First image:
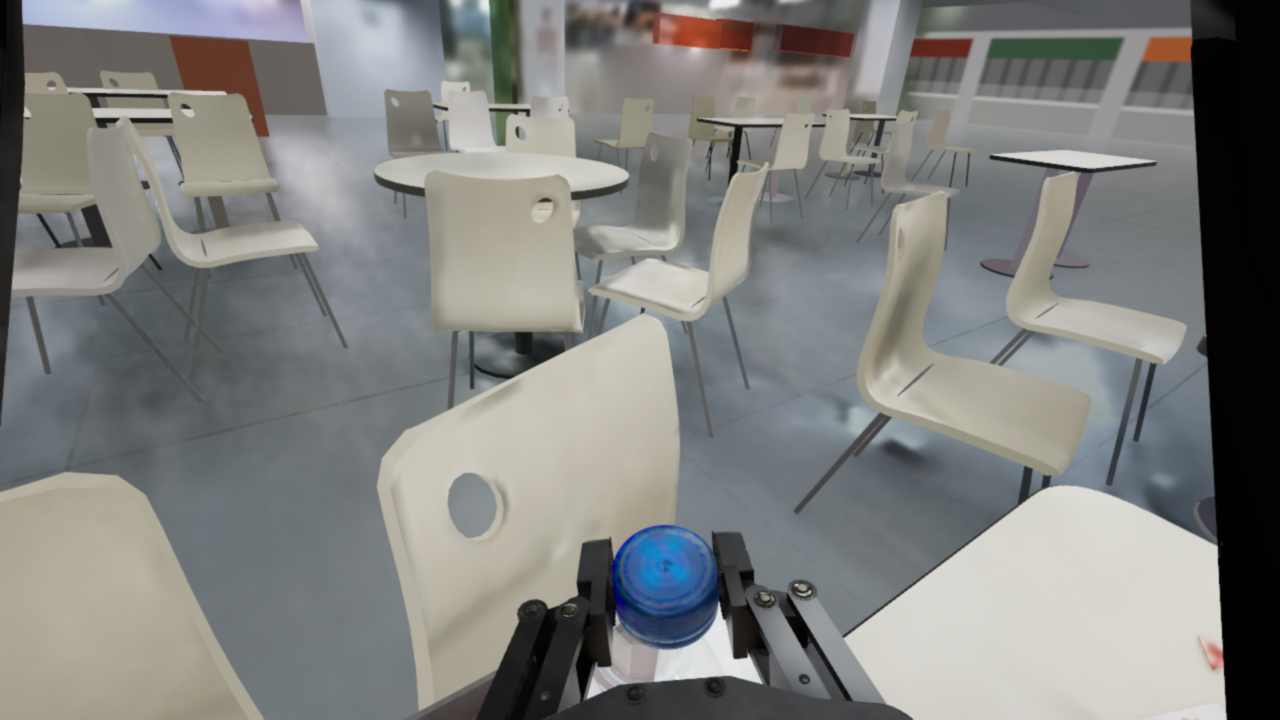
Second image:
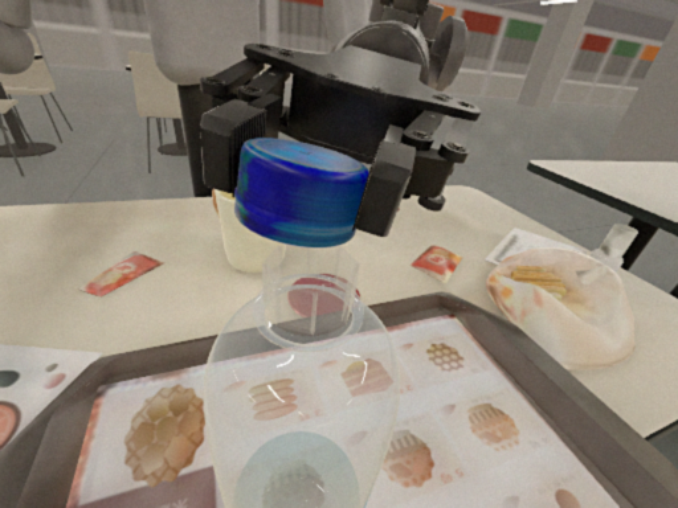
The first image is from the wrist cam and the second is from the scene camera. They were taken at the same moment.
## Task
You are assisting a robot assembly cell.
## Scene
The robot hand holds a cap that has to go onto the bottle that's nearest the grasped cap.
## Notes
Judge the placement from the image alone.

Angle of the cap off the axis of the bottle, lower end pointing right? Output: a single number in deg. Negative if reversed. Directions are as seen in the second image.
-8
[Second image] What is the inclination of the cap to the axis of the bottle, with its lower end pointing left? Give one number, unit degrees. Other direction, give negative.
8
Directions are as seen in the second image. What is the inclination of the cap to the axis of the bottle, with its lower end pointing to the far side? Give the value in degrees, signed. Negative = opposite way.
-4
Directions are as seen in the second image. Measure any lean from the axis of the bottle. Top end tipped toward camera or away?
away
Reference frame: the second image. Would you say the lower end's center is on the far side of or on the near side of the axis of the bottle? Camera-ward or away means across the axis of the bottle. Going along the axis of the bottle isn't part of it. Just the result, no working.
Far side
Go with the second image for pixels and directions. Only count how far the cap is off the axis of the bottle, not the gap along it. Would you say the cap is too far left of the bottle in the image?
Yes
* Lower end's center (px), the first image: [666, 600]
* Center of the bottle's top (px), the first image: [645, 614]
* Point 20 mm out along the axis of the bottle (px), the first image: [649, 569]
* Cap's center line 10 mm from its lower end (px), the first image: [665, 580]
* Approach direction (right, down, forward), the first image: [-0.05, 0.88, 0.46]
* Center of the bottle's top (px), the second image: [312, 263]
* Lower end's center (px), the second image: [296, 219]
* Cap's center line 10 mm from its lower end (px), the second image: [303, 182]
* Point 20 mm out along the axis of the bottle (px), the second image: [316, 193]
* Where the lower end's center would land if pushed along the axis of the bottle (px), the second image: [295, 253]
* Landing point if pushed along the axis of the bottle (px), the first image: [664, 623]
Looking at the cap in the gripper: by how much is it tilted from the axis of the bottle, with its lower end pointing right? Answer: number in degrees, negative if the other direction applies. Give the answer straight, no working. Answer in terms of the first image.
6
